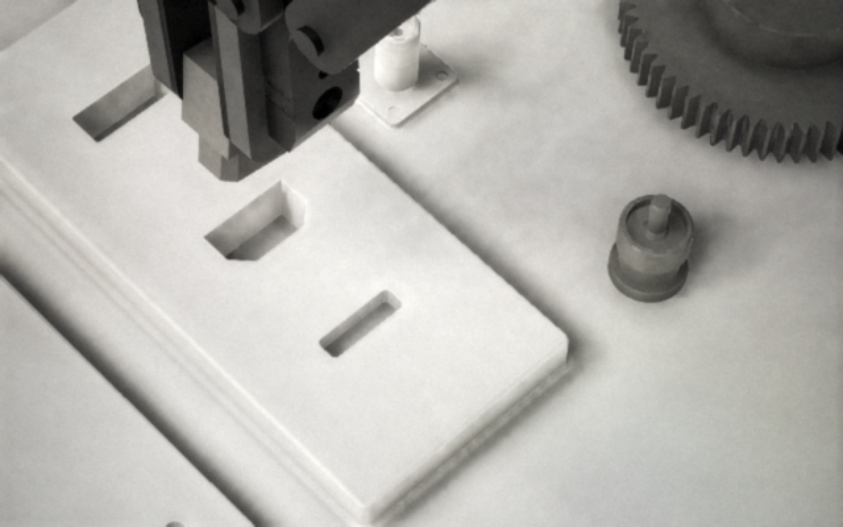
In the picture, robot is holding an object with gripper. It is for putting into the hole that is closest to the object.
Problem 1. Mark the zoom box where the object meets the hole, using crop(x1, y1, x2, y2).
crop(130, 50, 390, 310)
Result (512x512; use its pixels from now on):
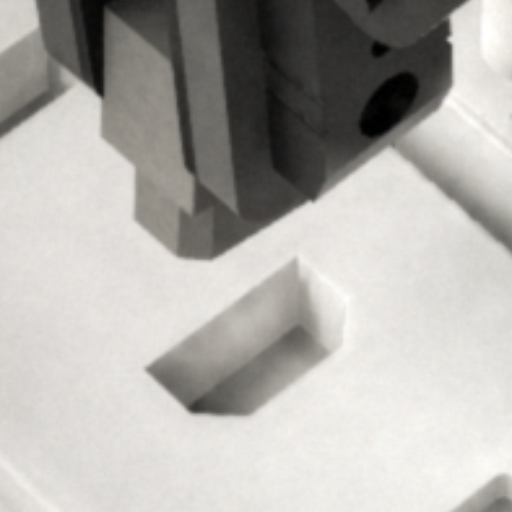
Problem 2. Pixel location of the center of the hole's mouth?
(258, 344)
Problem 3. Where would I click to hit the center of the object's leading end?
(235, 201)
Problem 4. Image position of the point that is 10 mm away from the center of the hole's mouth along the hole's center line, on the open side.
(256, 281)
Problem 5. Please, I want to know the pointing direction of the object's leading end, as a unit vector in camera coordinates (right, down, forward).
[-0.09, 0.65, 0.76]
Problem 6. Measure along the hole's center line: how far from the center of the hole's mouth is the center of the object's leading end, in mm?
23.5 mm
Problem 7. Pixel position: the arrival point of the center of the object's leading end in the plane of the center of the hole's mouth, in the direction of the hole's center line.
(240, 352)
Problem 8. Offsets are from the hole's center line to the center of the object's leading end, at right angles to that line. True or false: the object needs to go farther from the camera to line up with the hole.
True
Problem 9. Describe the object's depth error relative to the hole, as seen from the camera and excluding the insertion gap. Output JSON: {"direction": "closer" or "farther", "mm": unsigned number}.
{"direction": "closer", "mm": 0.8}
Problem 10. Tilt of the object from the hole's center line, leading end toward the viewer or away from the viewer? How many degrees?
Toward, 7°
